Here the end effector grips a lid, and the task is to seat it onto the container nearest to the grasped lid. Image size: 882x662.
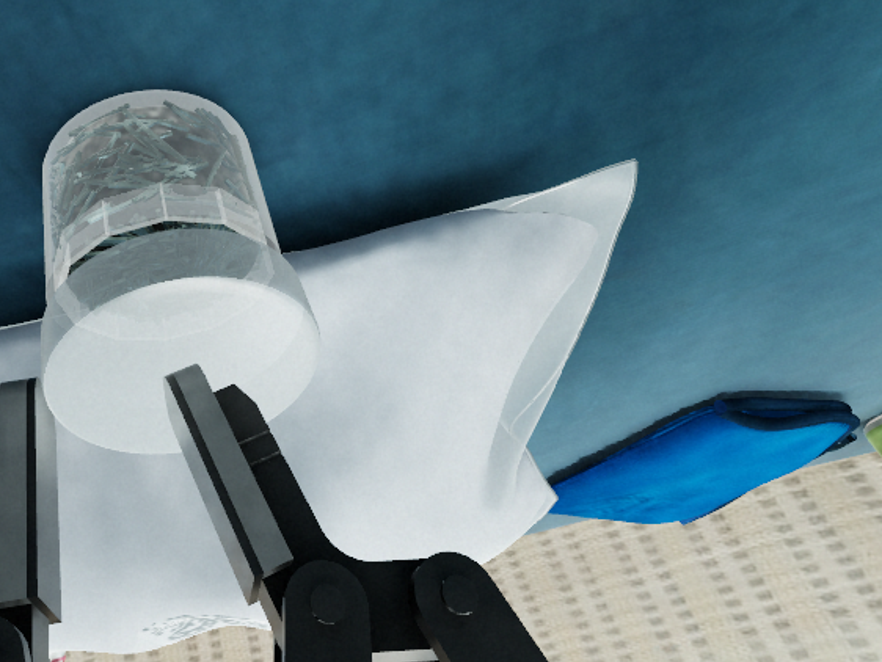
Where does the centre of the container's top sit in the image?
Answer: (166, 285)
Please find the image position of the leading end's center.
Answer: (175, 328)
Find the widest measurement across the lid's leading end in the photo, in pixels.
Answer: 266 px
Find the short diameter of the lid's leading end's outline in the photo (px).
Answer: 174 px
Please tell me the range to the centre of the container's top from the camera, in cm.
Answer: 15.3 cm
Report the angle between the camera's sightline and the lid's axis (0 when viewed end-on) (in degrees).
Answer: 50 deg
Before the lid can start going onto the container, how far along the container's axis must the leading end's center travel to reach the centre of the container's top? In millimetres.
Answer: 11.8 mm
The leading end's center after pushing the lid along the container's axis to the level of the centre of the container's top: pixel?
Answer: (167, 280)
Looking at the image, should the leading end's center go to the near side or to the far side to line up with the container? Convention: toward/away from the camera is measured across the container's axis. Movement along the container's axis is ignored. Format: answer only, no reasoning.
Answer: far side
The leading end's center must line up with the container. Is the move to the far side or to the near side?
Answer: far side
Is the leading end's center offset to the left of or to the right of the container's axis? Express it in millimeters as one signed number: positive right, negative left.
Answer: 0.5
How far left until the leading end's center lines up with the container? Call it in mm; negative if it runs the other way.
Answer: 0.5
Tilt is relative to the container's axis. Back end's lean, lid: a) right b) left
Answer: a
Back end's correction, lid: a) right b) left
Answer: b
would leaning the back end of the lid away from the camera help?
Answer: yes
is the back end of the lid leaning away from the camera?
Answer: no
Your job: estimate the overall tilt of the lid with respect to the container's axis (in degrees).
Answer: 11 deg
